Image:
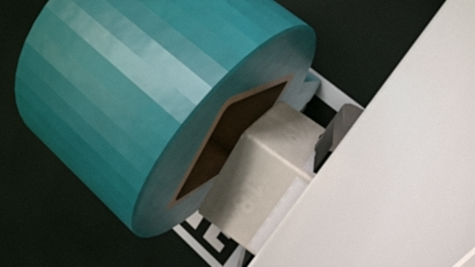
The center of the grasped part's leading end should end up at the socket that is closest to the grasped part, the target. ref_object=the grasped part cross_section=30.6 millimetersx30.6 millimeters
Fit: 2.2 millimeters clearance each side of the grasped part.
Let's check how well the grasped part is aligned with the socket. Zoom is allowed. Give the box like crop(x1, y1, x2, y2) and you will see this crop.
crop(90, 17, 340, 267)
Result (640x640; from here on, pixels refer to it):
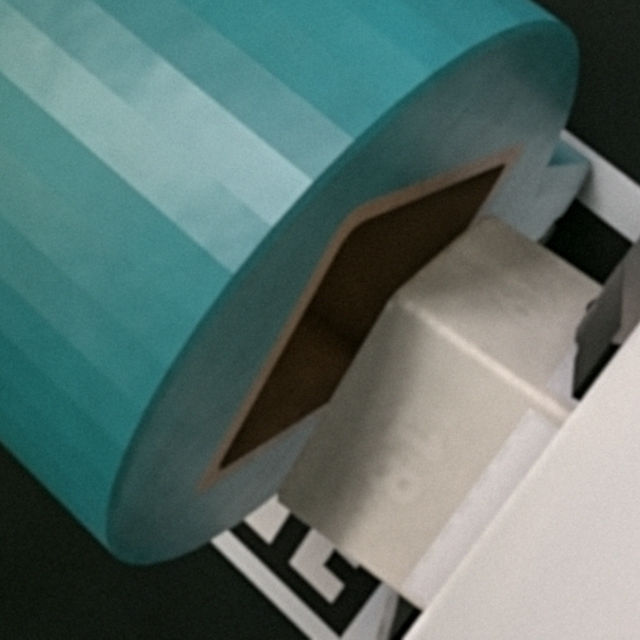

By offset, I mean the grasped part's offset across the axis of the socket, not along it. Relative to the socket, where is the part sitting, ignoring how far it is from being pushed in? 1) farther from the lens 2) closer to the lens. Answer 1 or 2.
1

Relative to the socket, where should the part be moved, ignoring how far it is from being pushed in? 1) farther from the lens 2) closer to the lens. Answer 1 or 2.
2

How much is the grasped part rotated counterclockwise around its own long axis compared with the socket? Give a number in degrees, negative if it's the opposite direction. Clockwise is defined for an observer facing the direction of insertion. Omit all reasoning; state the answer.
-1

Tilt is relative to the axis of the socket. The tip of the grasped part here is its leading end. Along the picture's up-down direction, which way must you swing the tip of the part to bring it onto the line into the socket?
Upward

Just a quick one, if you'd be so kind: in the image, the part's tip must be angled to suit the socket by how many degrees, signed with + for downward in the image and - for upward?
-5°

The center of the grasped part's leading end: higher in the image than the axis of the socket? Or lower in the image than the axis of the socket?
Lower

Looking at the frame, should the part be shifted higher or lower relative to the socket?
Higher

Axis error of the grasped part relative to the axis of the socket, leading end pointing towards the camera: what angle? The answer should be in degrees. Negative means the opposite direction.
6

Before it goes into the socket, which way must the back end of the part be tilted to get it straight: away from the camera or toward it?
The back end must be tilted 6° toward the camera.

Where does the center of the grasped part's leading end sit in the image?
[384, 348]

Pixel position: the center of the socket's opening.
[367, 311]

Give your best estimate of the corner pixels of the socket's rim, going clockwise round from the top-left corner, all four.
[351, 225], [510, 159], [379, 370], [212, 476]

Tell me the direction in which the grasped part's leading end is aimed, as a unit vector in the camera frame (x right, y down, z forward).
[-0.81, -0.57, 0.15]

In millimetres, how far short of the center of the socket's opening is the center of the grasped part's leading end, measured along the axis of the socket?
3.5 mm

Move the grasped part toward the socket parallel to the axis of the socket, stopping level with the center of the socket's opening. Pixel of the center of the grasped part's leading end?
[361, 328]

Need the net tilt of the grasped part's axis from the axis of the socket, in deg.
8

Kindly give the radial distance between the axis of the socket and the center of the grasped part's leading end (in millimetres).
3.4
